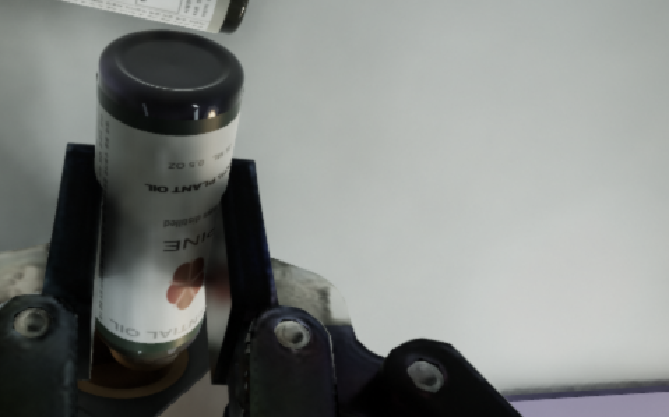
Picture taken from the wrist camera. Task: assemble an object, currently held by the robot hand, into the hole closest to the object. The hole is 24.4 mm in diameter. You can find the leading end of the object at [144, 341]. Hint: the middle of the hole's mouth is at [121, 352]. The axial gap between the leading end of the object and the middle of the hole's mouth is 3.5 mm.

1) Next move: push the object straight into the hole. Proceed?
No. Tilt the object's tail end 14° away from the camera, pivoting on its leading end. Move the object 5.0 mm left. Then slide it straight in.
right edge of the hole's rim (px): [175, 355]
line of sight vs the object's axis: 39°
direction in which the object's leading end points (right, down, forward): [-0.13, 0.76, 0.63]
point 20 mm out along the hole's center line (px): [127, 276]
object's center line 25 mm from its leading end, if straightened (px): [154, 243]
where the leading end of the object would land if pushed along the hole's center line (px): [143, 354]
